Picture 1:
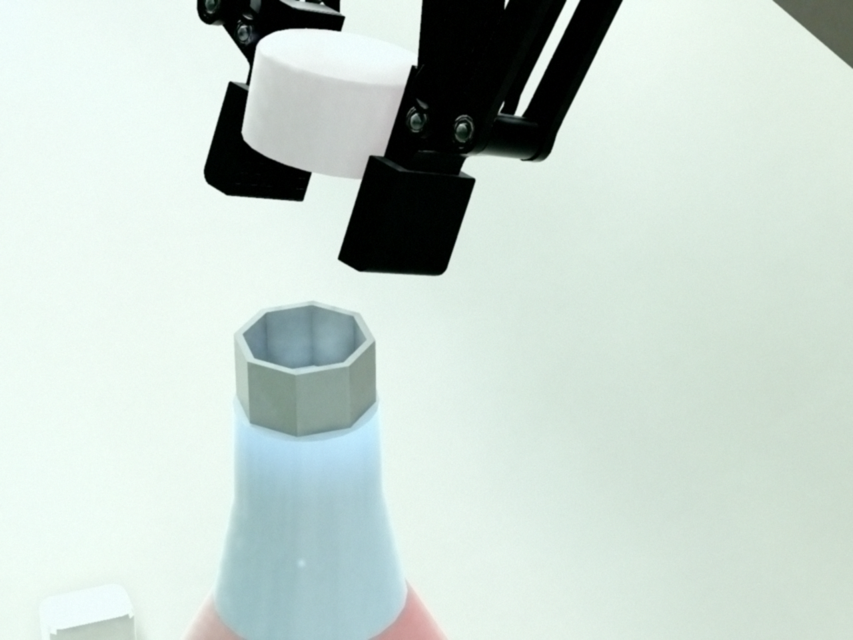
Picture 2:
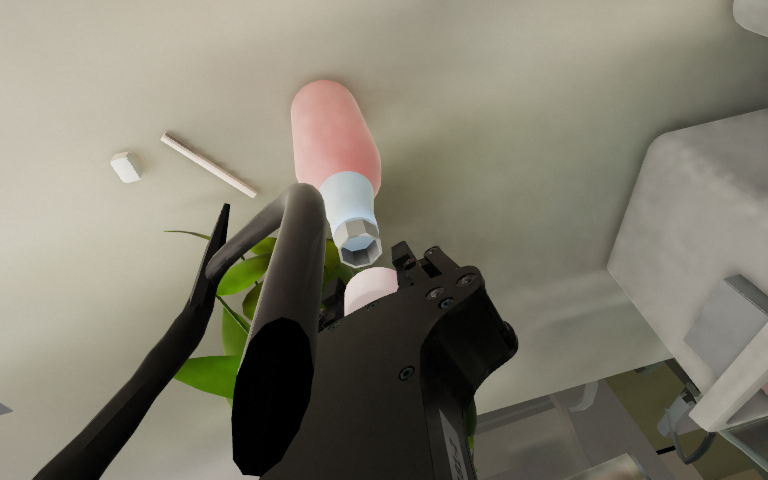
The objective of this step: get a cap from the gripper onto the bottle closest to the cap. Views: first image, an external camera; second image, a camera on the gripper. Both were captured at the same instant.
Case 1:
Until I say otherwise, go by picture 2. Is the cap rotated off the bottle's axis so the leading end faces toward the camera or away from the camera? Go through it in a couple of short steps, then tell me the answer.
Leading end at [377, 295]
10 mm back along its center line: [379, 308]
If it were straight, that would be at [382, 312]
The difference has a component of 3.4 px toward the camera
At about 1.47 px/mm, that's 3.4 / 1.47 = 2.3 mm
Its back end leans asin(2.3 / 10) = 13° that way, so its leading end points away from the camera
=> away
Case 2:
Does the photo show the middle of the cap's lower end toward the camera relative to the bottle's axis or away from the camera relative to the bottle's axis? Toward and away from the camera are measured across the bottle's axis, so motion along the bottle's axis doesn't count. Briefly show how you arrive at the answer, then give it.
Picture 2: leading end at [377, 295], bottle at [360, 251]
Picture 1: leading end at [330, 147], bottle at [304, 337]
Let g be the gap along the axis, d the offset away from picture 2's camera, and s the offset to the right in picture 2
s ≈ 2.4 mm
In picture 2 it looks 21.4 mm out along the axis: 0.67 g + 0.74 d - 0.01 s = 21.4
In picture 1 it looks 31.4 mm out along the axis: 0.85 g - 0.16 d - 0.5 s = 31.4
Solving: g = 37.4 mm, d = -4.9 mm
=> toward
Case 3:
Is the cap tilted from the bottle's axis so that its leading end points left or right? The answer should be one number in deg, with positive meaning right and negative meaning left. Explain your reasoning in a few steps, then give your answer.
Leading end at [377, 295]
10 mm back along its center line: [379, 308]
If it were straight, that would be at [382, 312]
The difference has a component of 2.0 px left
At about 2.31 px/mm, that's 2.0 / 2.31 = 0.9 mm
Its back end leans asin(0.9 / 10) = 5° that way, so its leading end points right
=> 5
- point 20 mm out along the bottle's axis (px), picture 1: [301, 236]
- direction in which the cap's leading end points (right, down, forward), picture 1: [-0.18, 0.91, 0.36]
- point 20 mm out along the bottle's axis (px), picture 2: [367, 277]
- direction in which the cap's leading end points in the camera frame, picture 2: [-0.09, -0.46, 0.89]
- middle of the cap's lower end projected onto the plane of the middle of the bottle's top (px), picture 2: [363, 243]
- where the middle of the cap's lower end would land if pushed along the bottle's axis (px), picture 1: [334, 338]
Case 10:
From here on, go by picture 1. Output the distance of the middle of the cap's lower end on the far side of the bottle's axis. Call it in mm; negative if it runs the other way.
-0.8
